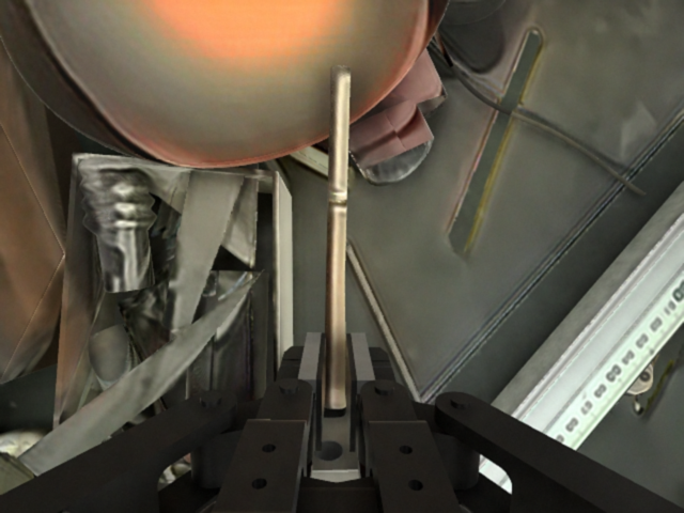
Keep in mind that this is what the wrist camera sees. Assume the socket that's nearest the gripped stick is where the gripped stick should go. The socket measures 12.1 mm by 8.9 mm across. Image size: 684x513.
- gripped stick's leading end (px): (335, 405)
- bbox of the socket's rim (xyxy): [313, 402, 346, 417]
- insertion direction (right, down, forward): [0.01, 0.96, 0.28]
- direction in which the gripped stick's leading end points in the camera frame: [-0.02, 0.97, 0.24]
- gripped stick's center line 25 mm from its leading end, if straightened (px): (334, 344)
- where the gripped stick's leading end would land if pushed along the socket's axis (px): (335, 413)

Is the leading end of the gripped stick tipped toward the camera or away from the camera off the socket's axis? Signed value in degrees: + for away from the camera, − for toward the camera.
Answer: -2

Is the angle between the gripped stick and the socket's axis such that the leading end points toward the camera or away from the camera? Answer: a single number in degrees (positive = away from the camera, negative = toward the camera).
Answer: -2

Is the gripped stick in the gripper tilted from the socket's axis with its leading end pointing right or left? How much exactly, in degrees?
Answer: left, 1°

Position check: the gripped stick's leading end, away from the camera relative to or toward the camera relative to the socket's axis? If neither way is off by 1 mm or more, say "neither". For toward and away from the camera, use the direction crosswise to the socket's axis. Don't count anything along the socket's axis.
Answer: toward

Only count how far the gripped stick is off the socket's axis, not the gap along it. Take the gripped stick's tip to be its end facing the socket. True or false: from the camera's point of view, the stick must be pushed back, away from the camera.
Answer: True
